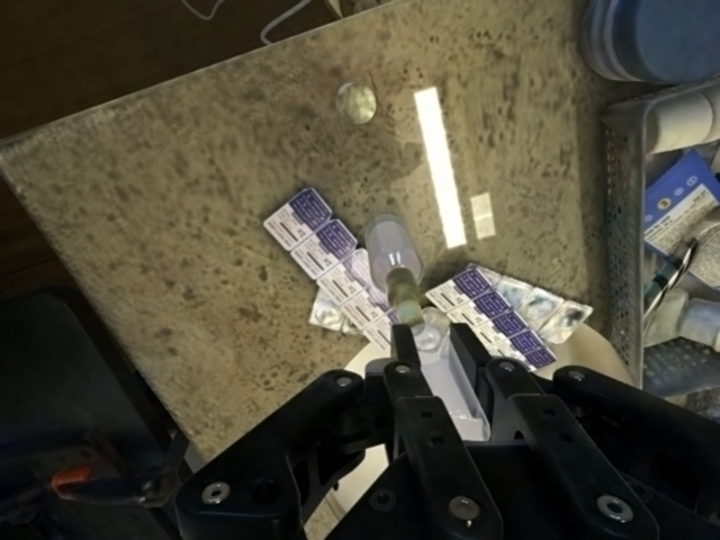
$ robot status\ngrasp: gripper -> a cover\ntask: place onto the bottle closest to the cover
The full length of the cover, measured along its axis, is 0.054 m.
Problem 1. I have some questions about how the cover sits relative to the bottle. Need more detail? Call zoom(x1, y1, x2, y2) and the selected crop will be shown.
zoom(340, 250, 510, 420)
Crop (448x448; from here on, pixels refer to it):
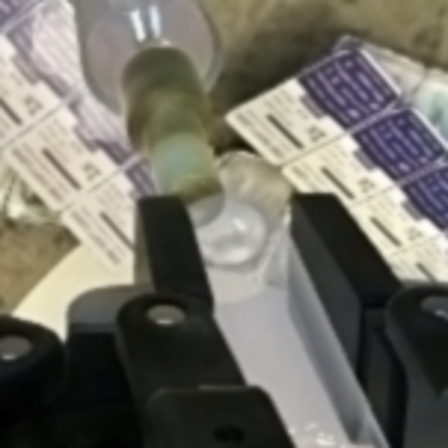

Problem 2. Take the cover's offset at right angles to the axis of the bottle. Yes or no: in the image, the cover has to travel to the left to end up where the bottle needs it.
Yes

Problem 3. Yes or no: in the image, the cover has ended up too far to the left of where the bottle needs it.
No

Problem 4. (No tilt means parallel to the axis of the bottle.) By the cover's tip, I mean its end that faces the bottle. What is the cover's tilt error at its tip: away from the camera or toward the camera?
The tip is off by 5° away from the camera.

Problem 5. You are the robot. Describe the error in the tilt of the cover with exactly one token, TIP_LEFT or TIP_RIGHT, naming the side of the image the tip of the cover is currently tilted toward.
TIP_LEFT

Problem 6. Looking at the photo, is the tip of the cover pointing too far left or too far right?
It's pointing too far left.

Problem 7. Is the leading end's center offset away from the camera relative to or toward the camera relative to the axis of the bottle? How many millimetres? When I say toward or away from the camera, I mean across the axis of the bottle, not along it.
2.0 mm toward

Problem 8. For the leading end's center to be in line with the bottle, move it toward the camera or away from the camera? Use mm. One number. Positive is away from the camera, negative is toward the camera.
2.0

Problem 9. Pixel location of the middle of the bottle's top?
(193, 204)

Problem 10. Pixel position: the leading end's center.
(225, 249)

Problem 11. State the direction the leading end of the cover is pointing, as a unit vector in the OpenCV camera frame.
[-0.04, -0.35, 0.94]

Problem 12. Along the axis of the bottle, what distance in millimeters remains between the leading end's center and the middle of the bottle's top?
17.4 mm

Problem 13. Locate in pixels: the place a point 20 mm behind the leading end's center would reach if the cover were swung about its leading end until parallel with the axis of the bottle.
(250, 330)

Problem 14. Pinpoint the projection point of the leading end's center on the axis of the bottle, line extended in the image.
(210, 263)

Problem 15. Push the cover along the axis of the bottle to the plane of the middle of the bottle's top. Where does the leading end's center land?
(207, 191)
